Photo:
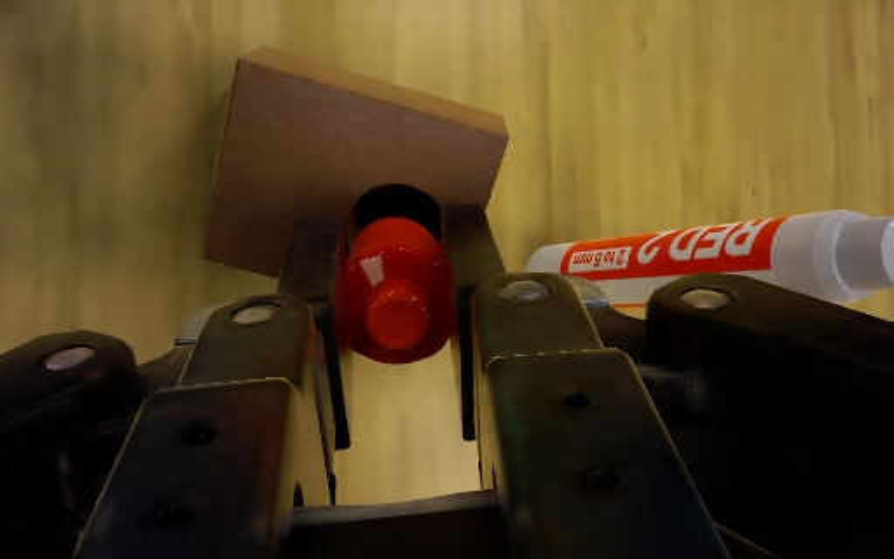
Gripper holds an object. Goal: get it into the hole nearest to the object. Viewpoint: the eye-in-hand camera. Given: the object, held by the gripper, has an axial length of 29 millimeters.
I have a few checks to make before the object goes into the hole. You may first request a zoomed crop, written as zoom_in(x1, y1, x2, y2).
zoom_in(290, 180, 590, 480)
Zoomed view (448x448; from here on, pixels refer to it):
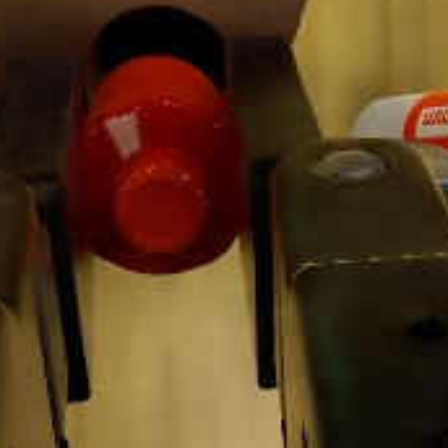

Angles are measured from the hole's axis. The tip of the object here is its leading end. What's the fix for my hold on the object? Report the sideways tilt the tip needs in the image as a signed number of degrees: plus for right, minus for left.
4°

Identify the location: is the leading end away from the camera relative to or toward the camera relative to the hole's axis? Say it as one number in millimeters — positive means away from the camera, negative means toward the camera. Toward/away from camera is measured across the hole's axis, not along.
4

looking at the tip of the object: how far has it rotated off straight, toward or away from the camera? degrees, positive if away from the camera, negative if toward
+4°

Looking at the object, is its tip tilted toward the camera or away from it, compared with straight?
away
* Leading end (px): (157,120)
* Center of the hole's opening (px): (160,79)
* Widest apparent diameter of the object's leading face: 135 px
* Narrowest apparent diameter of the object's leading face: 128 px
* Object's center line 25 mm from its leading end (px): (160,197)
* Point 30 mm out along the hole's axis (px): (139,182)
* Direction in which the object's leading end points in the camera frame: [-0.07, -0.32, 0.95]
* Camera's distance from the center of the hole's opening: 13.9 cm
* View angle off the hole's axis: 19°
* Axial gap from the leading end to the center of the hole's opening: 3 mm
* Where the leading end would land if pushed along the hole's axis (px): (159,109)
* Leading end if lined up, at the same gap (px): (158,89)
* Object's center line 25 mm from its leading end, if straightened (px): (139,211)
